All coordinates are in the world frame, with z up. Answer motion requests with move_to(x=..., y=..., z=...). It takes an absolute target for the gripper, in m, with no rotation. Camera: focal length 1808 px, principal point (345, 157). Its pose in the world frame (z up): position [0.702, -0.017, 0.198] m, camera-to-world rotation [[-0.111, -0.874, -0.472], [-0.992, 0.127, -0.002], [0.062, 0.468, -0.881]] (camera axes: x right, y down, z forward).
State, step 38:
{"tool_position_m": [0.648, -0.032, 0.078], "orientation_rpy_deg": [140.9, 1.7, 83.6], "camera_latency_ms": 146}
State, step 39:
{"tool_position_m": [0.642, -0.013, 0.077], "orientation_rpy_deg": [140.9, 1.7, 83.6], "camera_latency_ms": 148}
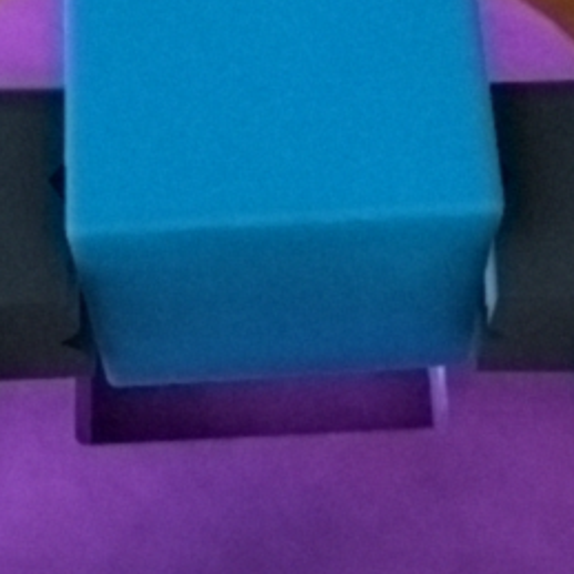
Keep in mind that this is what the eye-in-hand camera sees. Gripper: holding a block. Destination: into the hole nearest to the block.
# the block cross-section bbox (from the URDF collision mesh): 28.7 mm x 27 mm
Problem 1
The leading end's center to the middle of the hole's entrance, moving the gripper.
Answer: move_to(x=0.631, y=-0.010, z=0.066)
